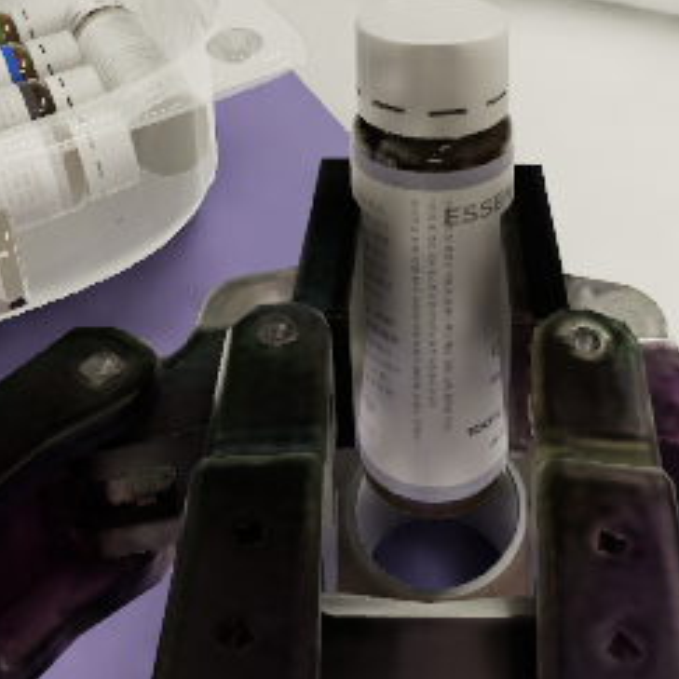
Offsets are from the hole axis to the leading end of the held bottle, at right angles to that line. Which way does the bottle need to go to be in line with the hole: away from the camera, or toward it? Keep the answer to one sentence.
It needs to go toward the camera.
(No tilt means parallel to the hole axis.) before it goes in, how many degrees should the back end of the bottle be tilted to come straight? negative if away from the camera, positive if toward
+11°
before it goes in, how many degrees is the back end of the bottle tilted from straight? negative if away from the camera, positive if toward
-11°
